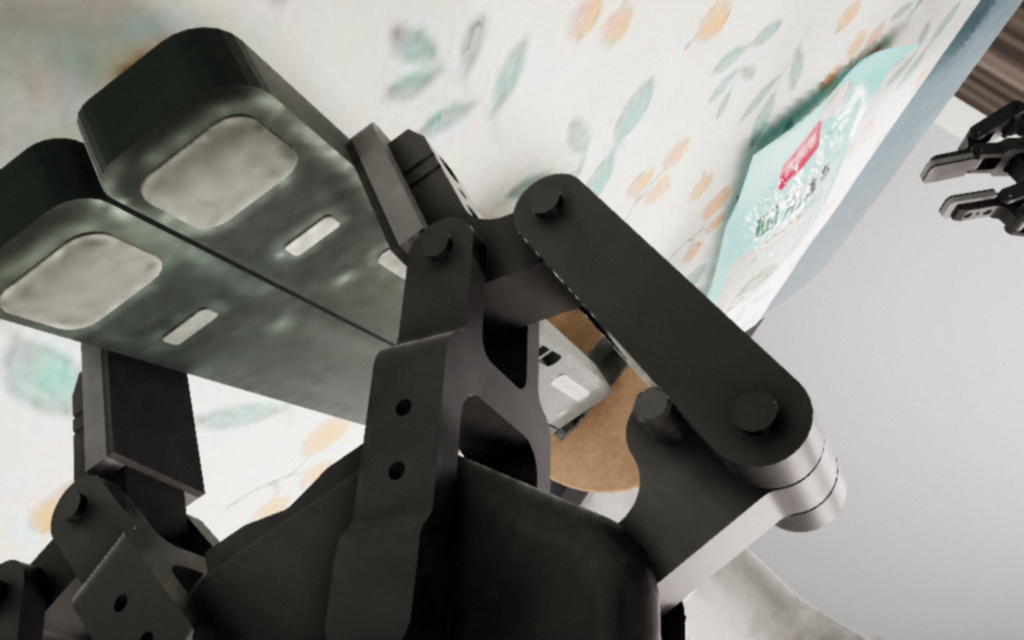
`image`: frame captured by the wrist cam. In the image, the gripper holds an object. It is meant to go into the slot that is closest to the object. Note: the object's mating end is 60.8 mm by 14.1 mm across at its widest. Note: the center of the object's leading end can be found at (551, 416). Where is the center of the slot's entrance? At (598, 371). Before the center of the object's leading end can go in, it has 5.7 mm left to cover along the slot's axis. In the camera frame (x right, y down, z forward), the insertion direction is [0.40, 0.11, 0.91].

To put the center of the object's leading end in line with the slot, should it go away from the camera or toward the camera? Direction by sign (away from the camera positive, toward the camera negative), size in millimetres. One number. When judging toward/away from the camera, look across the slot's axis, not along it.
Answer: -18.9
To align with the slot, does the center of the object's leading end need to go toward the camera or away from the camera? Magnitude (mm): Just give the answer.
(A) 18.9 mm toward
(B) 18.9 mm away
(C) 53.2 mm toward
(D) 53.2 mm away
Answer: A
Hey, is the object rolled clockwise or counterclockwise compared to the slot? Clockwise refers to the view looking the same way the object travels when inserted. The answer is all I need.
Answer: clockwise
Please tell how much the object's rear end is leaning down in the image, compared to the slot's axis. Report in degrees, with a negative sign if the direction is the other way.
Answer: -9
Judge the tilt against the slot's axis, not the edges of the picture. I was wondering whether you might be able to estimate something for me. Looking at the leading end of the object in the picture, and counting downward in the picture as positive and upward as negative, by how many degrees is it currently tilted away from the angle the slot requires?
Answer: +9°
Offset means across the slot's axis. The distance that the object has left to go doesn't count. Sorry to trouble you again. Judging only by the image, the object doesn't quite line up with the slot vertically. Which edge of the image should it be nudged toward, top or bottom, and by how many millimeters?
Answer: Top, 22.2 mm
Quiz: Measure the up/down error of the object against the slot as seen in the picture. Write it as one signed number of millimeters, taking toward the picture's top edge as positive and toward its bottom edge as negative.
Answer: -22.2 mm
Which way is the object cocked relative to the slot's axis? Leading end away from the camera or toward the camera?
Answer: away
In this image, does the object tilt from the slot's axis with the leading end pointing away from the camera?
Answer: yes
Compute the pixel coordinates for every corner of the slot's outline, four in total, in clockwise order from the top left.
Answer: (630, 307), (656, 329), (566, 434), (543, 410)
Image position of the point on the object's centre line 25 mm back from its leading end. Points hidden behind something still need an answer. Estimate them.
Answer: (534, 407)
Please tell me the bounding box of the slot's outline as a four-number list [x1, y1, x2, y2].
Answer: [543, 307, 656, 434]
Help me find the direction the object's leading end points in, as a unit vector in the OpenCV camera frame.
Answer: [0.32, 0.25, 0.91]
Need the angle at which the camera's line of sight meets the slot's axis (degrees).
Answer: 18 degrees
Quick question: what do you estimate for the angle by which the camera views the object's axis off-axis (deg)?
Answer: 18 degrees
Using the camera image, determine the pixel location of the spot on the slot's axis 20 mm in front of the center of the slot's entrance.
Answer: (584, 368)
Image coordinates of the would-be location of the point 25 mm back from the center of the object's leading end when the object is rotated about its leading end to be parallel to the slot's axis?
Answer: (529, 416)
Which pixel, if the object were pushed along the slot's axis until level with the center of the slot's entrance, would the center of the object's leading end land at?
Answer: (555, 416)
